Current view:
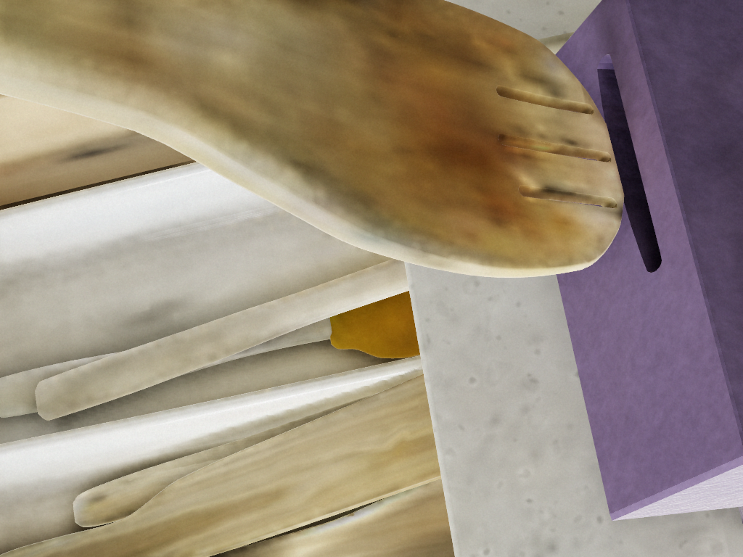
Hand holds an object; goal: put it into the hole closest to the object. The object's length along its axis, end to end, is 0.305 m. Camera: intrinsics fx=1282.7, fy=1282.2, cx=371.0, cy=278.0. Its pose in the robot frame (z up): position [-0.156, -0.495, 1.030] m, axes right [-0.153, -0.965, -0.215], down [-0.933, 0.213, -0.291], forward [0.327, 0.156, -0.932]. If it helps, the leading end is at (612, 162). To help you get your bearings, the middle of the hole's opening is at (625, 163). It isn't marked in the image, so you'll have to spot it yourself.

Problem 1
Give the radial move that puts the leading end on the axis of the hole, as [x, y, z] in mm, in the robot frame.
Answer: [0.0, 0.1, -0.2]

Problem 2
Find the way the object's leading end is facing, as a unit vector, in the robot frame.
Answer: [0.00, -0.64, -0.77]

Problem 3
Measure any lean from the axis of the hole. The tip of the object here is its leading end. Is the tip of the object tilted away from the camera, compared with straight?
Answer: Yes

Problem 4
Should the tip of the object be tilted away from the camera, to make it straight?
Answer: No

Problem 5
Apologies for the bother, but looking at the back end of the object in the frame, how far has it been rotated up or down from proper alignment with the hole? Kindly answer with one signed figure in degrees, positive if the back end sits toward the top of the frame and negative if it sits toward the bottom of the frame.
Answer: +8°

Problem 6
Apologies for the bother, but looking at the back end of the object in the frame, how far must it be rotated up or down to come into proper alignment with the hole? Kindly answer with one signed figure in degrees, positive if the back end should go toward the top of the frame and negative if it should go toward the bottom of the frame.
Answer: -8°
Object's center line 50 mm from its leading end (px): (421, 122)
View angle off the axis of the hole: 58°
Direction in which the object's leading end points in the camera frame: [0.78, 0.08, 0.62]
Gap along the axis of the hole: 3.2 mm
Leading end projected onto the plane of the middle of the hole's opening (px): (626, 162)
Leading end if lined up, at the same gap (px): (611, 163)
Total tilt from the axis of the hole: 19°
